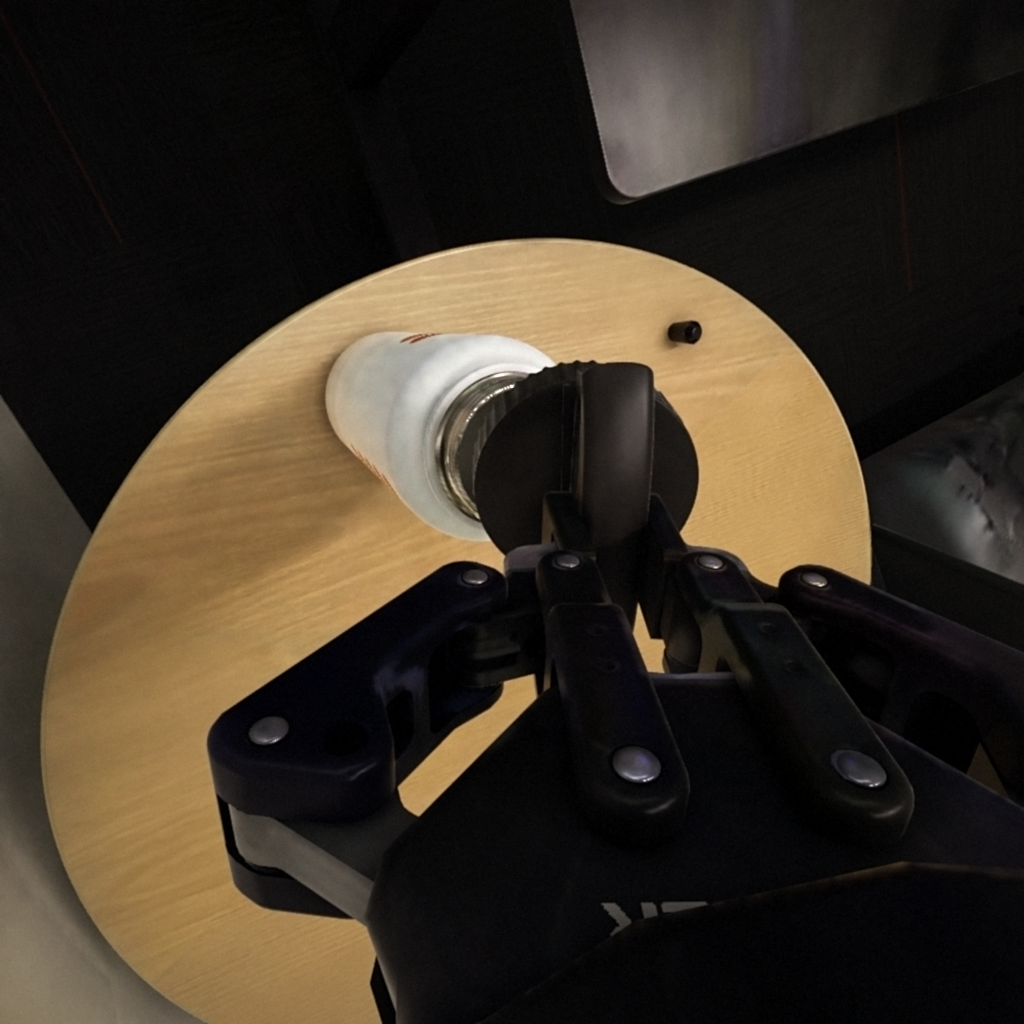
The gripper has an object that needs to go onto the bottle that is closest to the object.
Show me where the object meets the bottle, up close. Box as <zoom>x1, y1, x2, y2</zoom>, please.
<zoom>420, 140, 1000, 720</zoom>
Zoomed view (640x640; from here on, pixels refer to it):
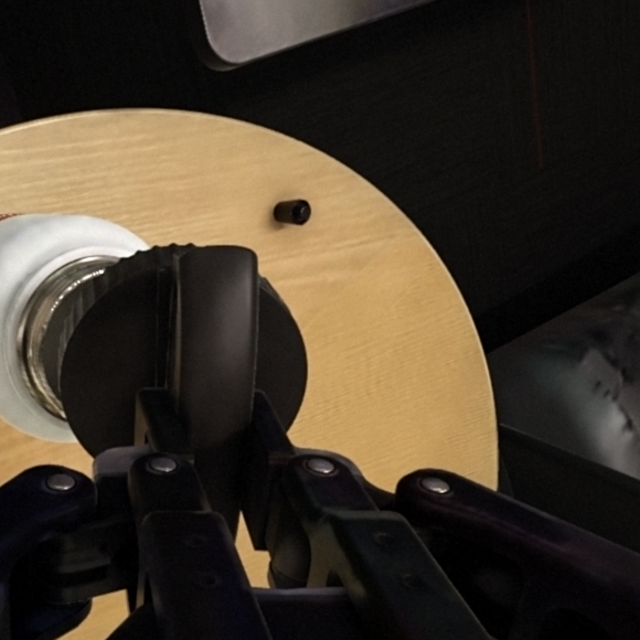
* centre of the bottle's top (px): (115, 350)
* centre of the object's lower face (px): (175, 357)
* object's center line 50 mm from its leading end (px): (200, 438)
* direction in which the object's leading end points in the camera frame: [-0.03, -0.45, 0.89]
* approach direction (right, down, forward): [-0.39, -0.25, 0.89]
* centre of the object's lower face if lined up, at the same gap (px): (173, 375)
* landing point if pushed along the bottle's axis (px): (116, 334)
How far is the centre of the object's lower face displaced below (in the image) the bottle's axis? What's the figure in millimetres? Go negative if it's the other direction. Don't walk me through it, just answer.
-5.2
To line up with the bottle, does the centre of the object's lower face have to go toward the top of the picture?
no
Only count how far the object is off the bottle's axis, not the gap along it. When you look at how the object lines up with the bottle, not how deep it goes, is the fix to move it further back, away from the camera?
Yes
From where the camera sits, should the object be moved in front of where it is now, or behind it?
behind
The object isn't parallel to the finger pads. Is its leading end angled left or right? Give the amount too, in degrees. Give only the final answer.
0°
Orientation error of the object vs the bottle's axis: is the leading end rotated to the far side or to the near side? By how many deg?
far side, 15°
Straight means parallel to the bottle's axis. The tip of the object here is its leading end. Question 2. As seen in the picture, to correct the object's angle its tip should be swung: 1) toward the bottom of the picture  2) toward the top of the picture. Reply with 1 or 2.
1
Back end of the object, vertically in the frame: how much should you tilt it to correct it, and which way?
19°, up
